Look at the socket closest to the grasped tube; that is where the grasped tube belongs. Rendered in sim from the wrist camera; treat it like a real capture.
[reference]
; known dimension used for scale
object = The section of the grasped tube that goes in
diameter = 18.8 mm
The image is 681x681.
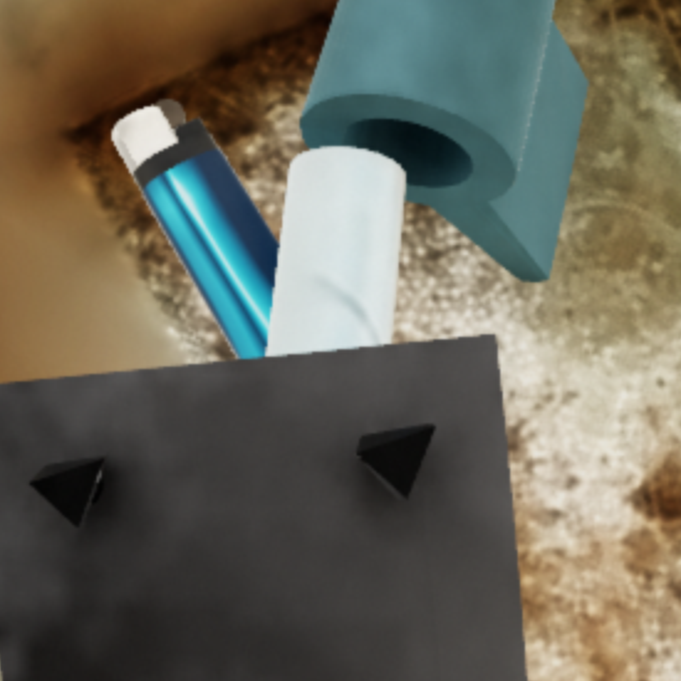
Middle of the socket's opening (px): (406, 154)
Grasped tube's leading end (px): (347, 171)
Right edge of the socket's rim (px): (472, 173)
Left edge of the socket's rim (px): (341, 135)
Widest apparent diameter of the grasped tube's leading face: 117 px
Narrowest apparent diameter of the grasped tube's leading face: 48 px
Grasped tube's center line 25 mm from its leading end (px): (332, 318)
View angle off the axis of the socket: 63°
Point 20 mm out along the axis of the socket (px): (375, 266)
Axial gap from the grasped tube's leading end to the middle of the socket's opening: 4.0 mm
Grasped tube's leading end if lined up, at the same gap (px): (400, 176)
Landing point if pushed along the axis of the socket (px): (354, 150)

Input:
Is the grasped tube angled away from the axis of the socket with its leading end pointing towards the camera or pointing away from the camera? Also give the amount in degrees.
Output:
0°

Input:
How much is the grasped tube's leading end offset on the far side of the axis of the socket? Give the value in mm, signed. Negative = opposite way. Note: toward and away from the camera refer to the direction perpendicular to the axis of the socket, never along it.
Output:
3.8

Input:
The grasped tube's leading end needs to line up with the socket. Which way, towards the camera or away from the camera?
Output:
Towards

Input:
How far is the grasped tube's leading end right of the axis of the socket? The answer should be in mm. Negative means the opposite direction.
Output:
-8.4

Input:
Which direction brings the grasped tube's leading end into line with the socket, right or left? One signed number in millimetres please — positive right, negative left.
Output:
8.4
